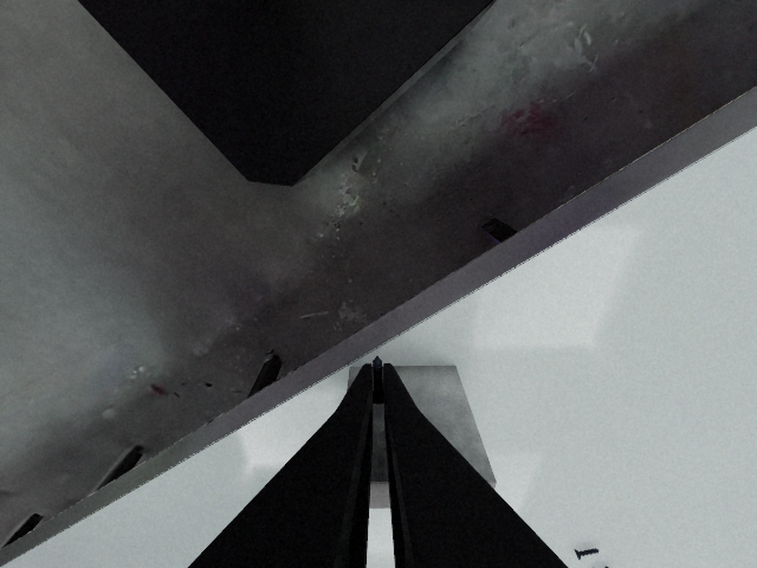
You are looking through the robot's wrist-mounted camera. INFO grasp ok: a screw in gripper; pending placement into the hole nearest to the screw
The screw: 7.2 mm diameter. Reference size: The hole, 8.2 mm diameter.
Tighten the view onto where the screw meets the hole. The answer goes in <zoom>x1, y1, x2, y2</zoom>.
<zoom>300, 350, 450, 500</zoom>
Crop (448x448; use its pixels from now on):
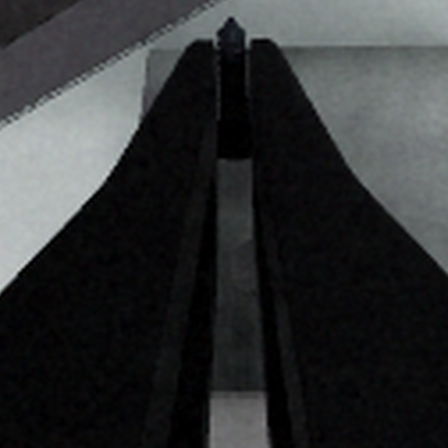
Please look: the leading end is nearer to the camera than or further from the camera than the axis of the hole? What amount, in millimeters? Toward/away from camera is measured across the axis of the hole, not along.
3.6 mm further
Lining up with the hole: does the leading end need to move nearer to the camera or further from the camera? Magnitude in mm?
3.6 mm nearer
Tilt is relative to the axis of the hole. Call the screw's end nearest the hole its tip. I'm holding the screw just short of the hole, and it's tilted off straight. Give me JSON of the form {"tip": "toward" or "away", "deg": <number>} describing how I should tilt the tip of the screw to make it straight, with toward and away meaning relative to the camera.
{"tip": "away", "deg": 6}
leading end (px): [234, 140]
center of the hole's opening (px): [259, 266]
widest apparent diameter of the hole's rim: 62 px
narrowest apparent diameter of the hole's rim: 56 px
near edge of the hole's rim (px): [259, 295]
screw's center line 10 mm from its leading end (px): [232, 76]
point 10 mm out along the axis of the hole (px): [258, 215]
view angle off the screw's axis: 47 degrees
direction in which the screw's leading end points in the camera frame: [0.02, 0.93, 0.36]
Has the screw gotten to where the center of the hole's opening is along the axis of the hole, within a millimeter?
no
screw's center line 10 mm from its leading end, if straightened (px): [233, 81]
